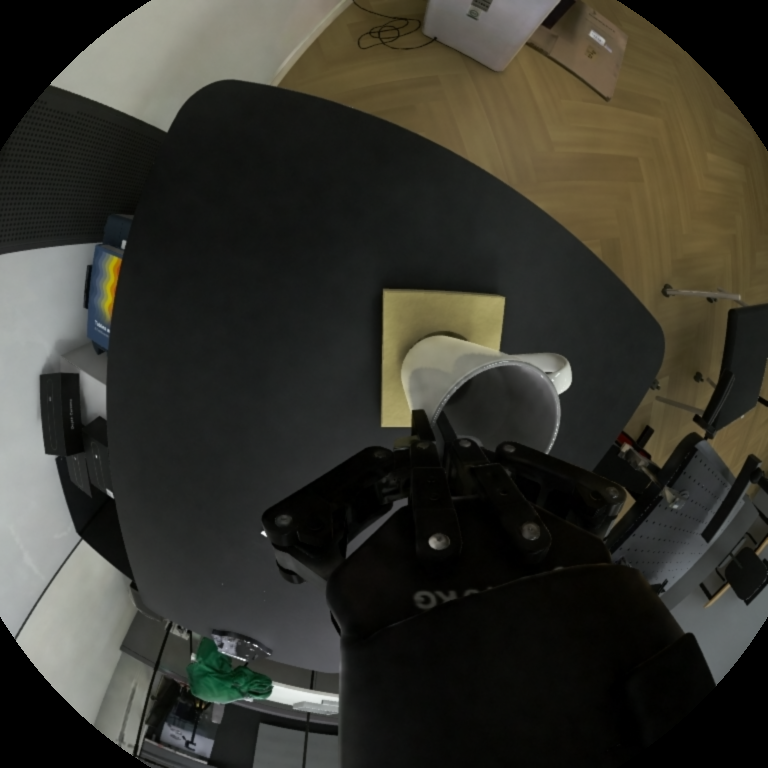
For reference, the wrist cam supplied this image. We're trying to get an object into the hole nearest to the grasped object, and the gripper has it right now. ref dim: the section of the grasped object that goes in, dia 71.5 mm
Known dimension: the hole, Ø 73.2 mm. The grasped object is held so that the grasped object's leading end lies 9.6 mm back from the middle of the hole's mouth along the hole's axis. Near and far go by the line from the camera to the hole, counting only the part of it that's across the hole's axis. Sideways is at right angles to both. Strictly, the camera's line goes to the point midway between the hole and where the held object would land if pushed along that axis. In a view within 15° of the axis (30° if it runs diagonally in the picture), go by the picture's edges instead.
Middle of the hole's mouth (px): [442, 368]
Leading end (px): [437, 372]
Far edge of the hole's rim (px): [458, 398]
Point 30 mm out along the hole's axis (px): [448, 380]
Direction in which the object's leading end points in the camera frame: [-0.11, -0.31, 0.95]
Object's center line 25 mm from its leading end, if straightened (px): [442, 382]
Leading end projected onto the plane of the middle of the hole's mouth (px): [435, 368]

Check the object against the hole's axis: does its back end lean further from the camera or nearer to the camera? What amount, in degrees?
1° nearer

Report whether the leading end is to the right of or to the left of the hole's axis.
Left

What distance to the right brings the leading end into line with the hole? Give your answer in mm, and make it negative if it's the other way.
+5.4
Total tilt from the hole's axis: 7°
